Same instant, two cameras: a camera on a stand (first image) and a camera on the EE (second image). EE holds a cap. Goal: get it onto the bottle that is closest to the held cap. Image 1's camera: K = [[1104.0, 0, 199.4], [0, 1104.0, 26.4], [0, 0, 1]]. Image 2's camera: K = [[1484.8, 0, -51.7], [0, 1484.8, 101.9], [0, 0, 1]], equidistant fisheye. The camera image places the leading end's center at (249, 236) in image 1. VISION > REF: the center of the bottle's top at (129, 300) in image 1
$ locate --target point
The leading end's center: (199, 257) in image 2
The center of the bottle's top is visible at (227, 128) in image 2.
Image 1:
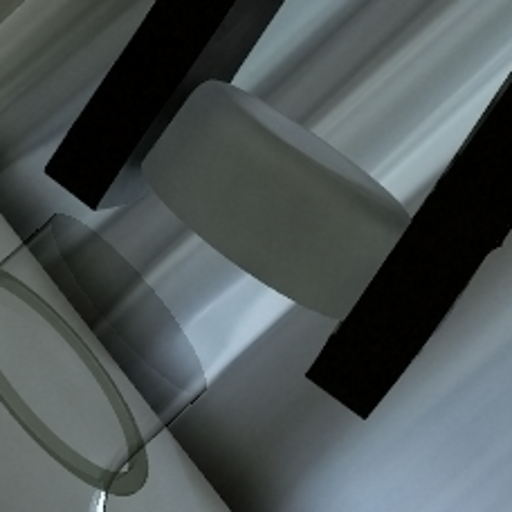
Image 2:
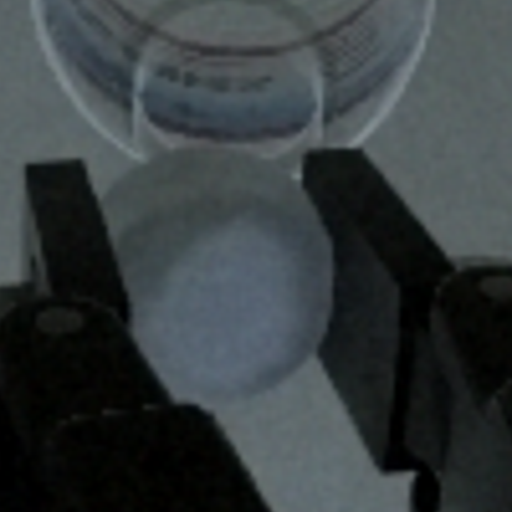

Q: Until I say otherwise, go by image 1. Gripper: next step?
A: Swing the cap's tail end 13° down in the image and 5° farther from the camera, pivoting on its leading end. Shift the cap 3.2 mm up in the image and 10.5 mm closer to the camera. Then guide it straight on.
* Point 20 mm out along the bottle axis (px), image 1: (282, 164)
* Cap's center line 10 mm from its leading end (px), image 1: (302, 159)
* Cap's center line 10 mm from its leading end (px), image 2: (215, 298)
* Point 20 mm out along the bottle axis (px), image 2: (223, 215)
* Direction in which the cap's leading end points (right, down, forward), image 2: [-0.03, -0.35, 0.94]
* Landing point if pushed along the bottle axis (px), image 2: (203, 205)
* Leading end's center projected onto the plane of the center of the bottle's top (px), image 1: (167, 309)
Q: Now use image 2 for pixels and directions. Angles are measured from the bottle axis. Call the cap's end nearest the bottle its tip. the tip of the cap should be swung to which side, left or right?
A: right
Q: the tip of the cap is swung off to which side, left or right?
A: left
